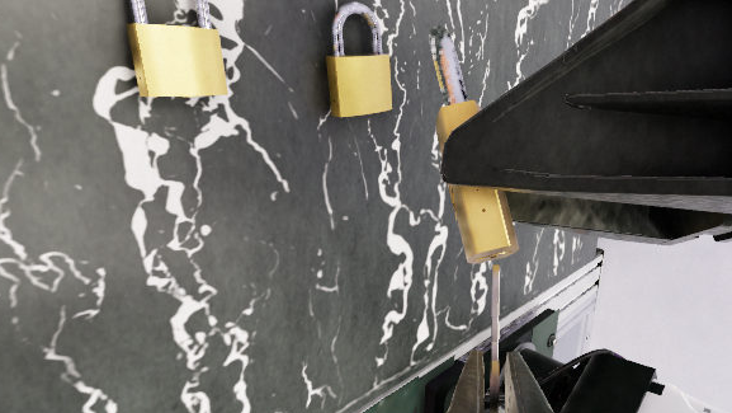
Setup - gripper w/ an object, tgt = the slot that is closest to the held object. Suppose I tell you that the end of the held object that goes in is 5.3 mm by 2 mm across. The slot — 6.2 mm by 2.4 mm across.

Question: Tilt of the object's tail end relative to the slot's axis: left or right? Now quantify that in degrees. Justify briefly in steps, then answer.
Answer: Leading end at x=496, y=265
30 mm back along its center line: x=494, y=378
If it were straight, that would be at x=523, y=373
The difference has a component of 28.7 px left
At about 3.75 px/mm, that's 28.7 / 3.75 = 7.7 mm
Its tail end leans asin(7.7 / 30) = 15° that way, so its leading end points right
Answer: 15° left
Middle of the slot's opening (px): x=493, y=256
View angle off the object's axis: 85°
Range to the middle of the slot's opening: 14.9 cm
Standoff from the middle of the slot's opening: 2.9 mm
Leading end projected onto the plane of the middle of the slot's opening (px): x=493, y=254
